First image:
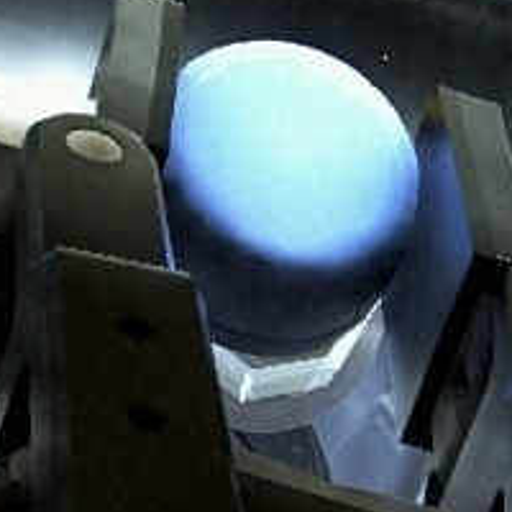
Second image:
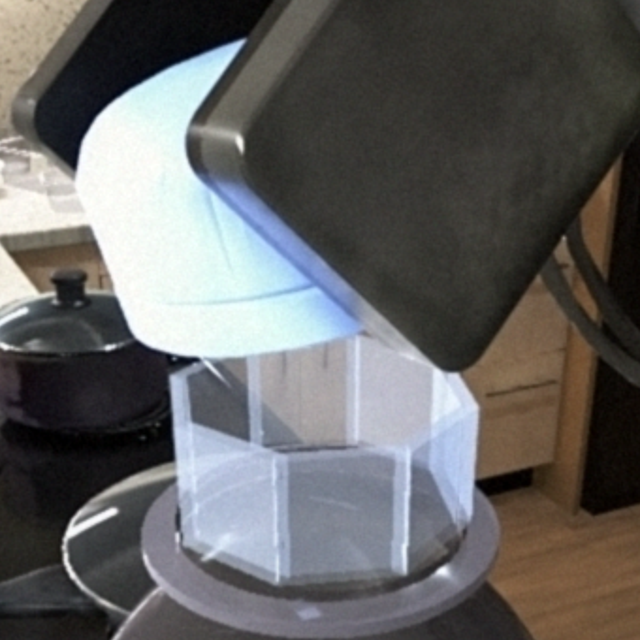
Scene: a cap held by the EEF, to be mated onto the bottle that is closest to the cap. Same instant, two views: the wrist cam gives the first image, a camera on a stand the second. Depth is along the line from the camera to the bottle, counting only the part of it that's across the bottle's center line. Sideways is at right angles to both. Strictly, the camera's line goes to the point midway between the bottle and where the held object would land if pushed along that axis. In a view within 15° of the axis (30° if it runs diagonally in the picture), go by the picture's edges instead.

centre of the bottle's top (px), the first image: (273, 263)
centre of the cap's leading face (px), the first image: (257, 219)
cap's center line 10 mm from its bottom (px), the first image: (280, 173)
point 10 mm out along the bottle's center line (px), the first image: (283, 241)
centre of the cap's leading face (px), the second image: (330, 258)
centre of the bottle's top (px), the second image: (319, 390)
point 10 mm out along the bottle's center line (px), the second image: (318, 275)
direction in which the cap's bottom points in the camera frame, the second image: [0.26, 0.81, 0.53]
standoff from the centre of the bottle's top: 12.5 mm
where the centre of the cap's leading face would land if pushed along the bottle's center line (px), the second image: (330, 407)
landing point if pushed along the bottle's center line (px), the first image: (246, 248)
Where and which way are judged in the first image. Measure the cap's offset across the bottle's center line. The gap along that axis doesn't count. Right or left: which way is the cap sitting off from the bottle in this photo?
left
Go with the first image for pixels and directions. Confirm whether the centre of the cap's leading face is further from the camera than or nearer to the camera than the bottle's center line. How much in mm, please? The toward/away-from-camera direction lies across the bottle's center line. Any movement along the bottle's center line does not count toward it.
0.2 mm further
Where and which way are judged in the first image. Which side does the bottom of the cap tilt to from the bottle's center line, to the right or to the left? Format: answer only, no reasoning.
left
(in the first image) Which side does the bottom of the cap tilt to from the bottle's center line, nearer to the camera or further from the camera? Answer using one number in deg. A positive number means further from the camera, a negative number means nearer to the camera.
-16
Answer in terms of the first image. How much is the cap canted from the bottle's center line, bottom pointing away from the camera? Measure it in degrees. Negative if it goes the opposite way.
-16
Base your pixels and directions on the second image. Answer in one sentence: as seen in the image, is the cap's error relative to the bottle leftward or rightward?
Its error is rightward.
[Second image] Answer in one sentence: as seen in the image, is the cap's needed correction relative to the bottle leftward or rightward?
Its needed correction is leftward.
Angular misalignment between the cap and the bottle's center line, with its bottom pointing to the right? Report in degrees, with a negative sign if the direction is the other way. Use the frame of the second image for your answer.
16
